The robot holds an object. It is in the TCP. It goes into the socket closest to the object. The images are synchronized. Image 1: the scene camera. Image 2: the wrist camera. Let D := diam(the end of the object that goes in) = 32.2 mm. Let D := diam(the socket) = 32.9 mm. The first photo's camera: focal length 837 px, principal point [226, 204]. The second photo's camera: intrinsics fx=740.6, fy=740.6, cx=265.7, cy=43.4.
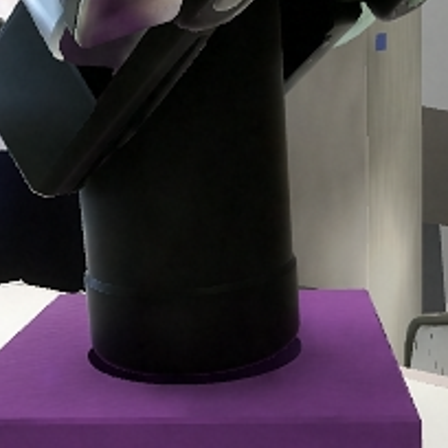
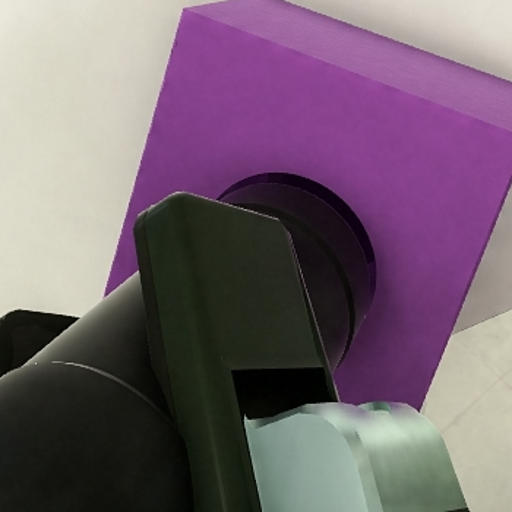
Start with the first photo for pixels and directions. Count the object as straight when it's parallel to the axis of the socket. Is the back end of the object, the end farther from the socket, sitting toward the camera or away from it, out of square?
Toward the camera
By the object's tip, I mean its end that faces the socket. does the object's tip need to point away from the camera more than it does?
no
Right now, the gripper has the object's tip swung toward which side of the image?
Right
